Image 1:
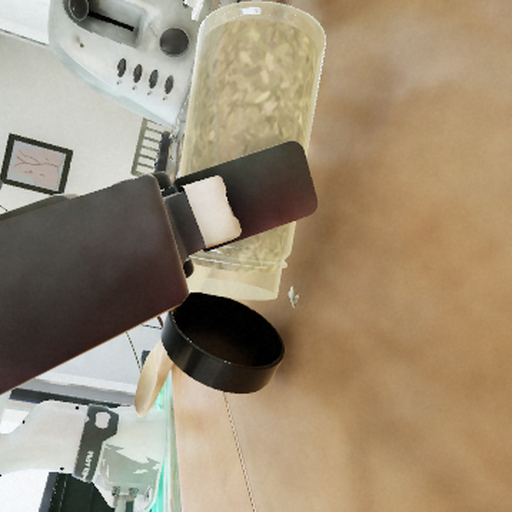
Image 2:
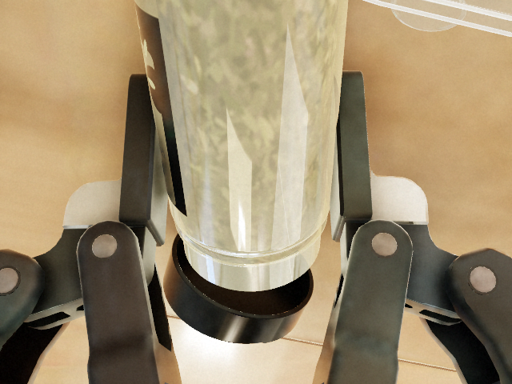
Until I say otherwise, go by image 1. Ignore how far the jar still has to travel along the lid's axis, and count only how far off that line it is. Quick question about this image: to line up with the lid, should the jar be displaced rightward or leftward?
It should be displaced rightward.

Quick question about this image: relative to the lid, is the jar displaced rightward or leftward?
It's displaced leftward.

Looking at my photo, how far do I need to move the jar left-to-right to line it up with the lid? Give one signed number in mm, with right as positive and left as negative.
+7 mm

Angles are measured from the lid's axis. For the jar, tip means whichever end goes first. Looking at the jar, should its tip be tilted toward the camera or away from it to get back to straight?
away

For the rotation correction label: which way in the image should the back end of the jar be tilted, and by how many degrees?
Right, 14°
